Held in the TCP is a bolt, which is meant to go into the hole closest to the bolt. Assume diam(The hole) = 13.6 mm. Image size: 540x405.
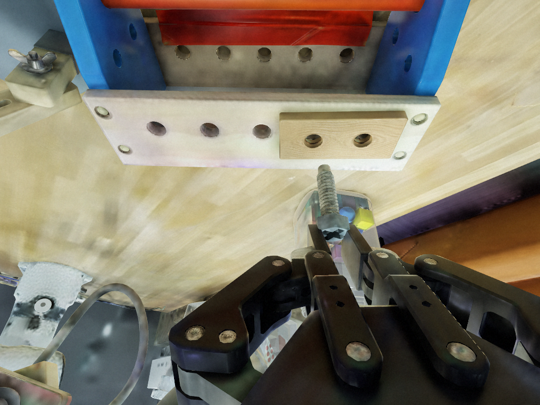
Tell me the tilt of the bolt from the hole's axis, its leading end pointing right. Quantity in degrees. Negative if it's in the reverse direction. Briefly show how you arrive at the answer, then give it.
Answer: Leading end at (323, 167)
50 mm back along its center line: (332, 233)
If it were straight, that would be at (331, 232)
The difference has a component of 1.4 px right
At about 1.75 px/mm, that's 1.4 / 1.75 = 0.8 mm
Its back end leans asin(0.8 / 50) = 1° that way, so its leading end points left
=> -1

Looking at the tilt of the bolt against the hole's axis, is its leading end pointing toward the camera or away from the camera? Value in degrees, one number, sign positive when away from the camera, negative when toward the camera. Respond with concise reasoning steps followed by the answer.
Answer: If it were straight, the bolt would be seen about 50° from end-on
It's seen about 51° from end-on
Its back end leans 51 - 50 = 1° away from the camera, so its leading end points toward the camera
=> -1
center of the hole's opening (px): (313, 141)
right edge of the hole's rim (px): (322, 140)
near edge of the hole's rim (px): (312, 134)
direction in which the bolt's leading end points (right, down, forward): [0.00, -0.84, 0.55]
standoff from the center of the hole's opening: 27.8 mm
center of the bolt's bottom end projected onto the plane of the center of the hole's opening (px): (320, 139)
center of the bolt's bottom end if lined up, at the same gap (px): (315, 170)
